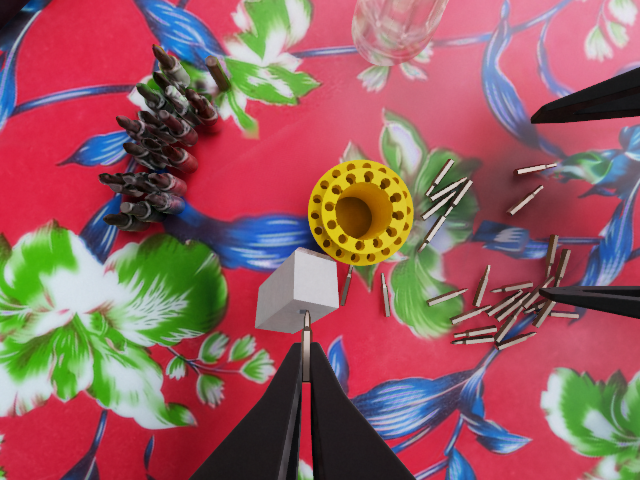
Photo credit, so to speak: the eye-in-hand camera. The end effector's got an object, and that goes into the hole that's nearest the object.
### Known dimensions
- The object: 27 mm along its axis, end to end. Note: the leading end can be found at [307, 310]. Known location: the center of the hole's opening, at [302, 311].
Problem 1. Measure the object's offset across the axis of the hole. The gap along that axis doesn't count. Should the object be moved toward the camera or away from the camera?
away from the camera
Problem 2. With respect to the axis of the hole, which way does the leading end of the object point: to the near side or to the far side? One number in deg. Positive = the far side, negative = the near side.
-1
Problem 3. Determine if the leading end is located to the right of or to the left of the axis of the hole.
right
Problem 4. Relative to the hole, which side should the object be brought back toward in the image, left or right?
Left
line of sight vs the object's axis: 71°
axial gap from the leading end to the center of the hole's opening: 0.9 mm
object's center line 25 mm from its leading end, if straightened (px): [307, 376]
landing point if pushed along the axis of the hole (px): [307, 308]
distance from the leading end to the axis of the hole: 4.4 mm
